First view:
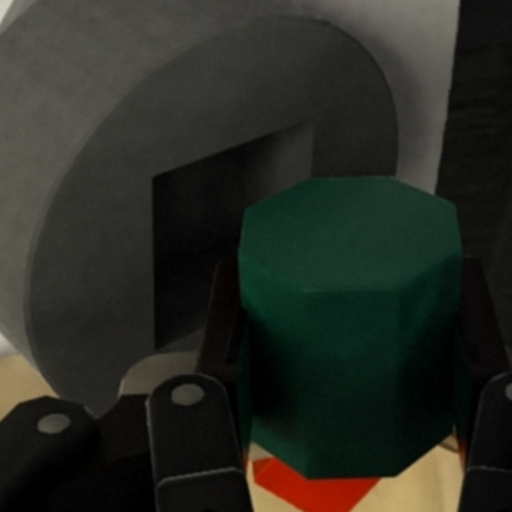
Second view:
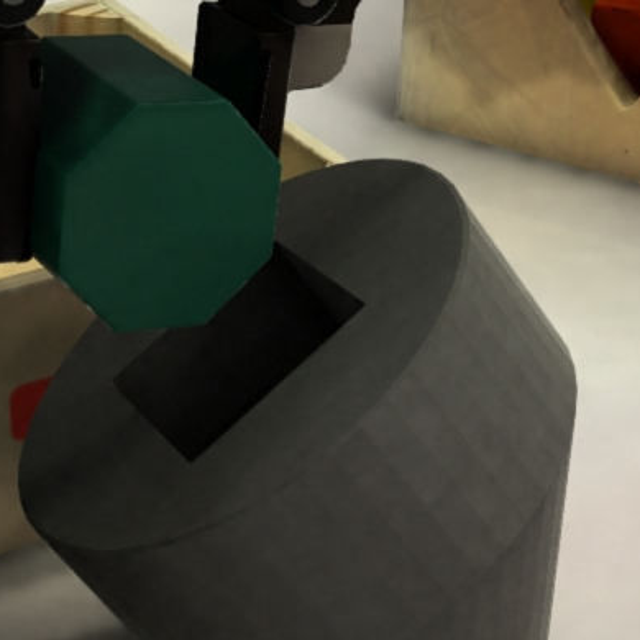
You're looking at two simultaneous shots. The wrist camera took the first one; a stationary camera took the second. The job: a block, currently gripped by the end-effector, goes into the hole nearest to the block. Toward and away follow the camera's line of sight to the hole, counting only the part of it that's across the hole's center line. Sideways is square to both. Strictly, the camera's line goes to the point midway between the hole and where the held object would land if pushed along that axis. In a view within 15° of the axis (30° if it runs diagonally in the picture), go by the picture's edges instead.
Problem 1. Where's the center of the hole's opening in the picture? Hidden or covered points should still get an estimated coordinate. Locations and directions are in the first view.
(234, 233)

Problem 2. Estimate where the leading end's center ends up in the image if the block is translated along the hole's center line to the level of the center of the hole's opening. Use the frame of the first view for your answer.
(218, 235)

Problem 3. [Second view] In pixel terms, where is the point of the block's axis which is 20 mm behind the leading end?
(116, 172)

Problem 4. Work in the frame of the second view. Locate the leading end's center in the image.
(187, 249)

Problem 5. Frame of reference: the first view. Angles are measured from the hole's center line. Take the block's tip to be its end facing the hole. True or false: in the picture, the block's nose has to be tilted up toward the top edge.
True

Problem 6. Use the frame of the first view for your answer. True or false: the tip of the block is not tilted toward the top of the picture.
True

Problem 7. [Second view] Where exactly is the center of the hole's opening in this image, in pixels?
(232, 344)

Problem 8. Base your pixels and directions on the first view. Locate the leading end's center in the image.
(280, 284)

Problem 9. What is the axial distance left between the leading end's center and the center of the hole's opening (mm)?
20 mm

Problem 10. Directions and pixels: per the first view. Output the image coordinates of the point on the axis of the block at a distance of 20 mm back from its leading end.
(356, 326)

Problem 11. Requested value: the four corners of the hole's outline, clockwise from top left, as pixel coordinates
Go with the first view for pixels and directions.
(150, 175), (314, 117), (304, 280), (154, 350)

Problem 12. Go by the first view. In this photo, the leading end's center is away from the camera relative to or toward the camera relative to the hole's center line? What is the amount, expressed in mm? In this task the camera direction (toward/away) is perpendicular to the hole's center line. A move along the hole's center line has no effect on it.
Toward, 4 mm

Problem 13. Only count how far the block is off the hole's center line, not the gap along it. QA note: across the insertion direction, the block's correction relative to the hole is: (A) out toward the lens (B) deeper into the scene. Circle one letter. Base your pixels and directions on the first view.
B

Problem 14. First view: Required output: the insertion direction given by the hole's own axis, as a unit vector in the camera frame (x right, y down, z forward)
[-0.66, -0.44, 0.61]

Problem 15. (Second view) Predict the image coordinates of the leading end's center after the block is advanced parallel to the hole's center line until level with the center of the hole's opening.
(252, 330)

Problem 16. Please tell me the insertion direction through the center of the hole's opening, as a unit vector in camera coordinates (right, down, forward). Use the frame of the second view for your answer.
[0.56, 0.67, 0.49]

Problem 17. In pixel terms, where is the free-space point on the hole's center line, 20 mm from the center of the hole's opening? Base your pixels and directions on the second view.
(165, 262)

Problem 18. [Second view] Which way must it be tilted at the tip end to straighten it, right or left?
left

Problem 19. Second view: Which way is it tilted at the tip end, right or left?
right
